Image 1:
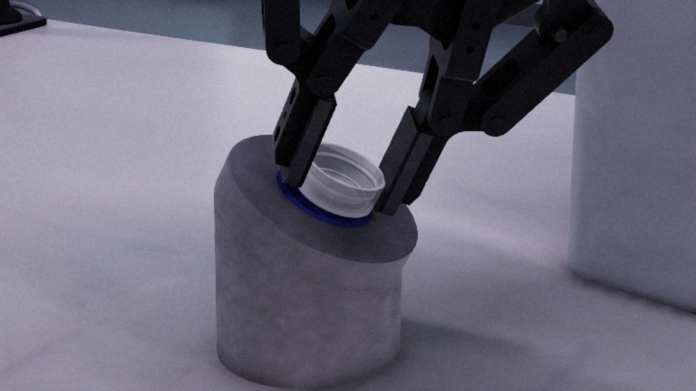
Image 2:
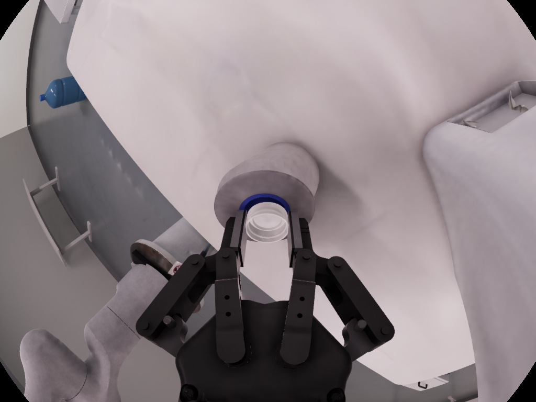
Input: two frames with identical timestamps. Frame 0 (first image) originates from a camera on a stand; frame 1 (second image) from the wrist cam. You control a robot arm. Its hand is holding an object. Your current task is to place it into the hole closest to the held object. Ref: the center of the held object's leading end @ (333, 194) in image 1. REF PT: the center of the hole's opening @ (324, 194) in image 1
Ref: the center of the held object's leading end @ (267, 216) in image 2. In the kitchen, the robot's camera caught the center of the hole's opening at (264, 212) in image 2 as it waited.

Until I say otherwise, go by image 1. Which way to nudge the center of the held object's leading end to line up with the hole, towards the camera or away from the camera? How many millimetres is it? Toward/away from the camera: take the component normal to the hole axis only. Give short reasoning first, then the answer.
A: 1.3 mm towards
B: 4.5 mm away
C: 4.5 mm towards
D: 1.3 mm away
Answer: Image 1: leading end at (333, 194), hole at (324, 194)
Image 2: leading end at (267, 216), hole at (264, 212)
Let g be the gap along the axis, d the offset away from image 1's camera, and s the offset to the right in image 1
s ≈ 2.7 mm
In image 1 it looks 1.5 mm out along the axis: 0.88 g + 0.47 d = 1.5
In image 2 it looks 3.2 mm out along the axis: 0.72 g - 0.66 d + 0.21 s = 3.2
Solving: g = 2.4 mm, d = -1.3 mm
So: D
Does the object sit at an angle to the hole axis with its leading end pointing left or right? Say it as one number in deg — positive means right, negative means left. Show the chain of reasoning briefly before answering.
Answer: Leading end at (333, 194)
10 mm back along its center line: (343, 172)
If it were straight, that would be at (343, 173)
The difference has a component of 0.9 px left
At about 2.67 px/mm, that's 0.9 / 2.67 = 0.3 mm
Its rear end leans asin(0.3 / 10) = 2° that way, so its leading end points right
So: 2
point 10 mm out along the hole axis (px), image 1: (335, 173)
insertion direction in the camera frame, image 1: [-0.41, 0.79, 0.46]
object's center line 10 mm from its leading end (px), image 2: (267, 226)
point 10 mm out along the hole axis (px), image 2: (264, 222)
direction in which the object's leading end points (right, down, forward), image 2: [0.01, -0.65, 0.76]
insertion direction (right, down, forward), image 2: [-0.01, -0.68, 0.73]
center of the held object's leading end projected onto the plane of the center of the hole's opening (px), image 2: (267, 214)
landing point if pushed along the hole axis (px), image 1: (330, 199)
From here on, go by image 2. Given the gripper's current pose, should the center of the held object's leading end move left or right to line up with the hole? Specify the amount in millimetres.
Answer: 2.2 mm left
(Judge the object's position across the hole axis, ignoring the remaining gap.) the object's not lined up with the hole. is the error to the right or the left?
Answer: to the right
